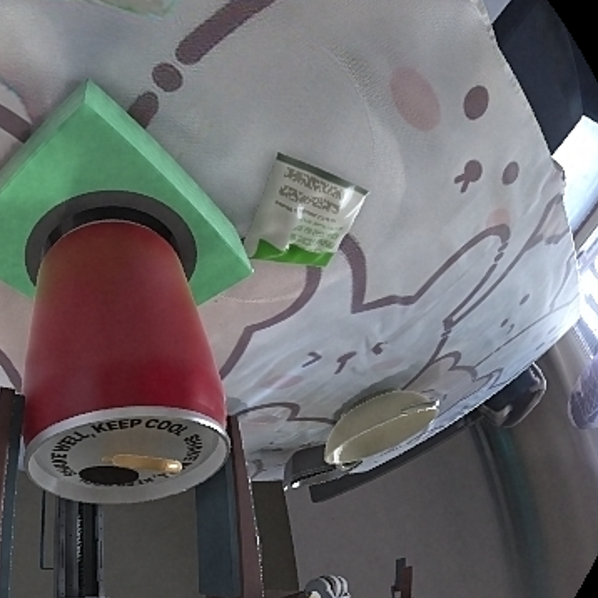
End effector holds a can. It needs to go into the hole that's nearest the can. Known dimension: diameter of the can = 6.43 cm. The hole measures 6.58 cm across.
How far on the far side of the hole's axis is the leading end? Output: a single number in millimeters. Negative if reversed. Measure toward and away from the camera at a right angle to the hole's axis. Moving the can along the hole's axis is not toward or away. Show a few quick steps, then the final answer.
Leading end at [110, 281], hole at [111, 264]
Gap along the axis ≈ 11.5 mm
Pushed straight in, it lands at [109, 264]
Its miss has a component of 0.5 px to the near side
Scale that way ≈ 1.58 px/mm
Offset = 0.5 / 1.58 = 0.3 mm
Answer: -0.3
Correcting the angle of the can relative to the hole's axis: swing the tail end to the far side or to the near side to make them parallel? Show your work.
Leading end at [110, 281]
50 mm back along its center line: [118, 367]
If it were straight, that would be at [112, 379]
The difference has a component of 10.2 px to the near side
At about 1.45 px/mm, that's 10.2 / 1.45 = 7.0 mm
Its tail end leans asin(7.0 / 50) = 8° that way, so its leading end points to the far side
Answer: far side
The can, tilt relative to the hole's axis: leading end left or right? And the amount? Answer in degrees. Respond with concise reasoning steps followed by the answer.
Leading end at [110, 281]
50 mm back along its center line: [118, 367]
If it were straight, that would be at [112, 379]
The difference has a component of 6.2 px right
At about 2.82 px/mm, that's 6.2 / 2.82 = 2.2 mm
Its tail end leans asin(2.2 / 50) = 3° that way, so its leading end points left
Answer: 3° left
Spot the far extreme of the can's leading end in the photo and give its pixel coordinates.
[111, 331]
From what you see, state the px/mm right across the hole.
2.1
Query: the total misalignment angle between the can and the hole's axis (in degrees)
8
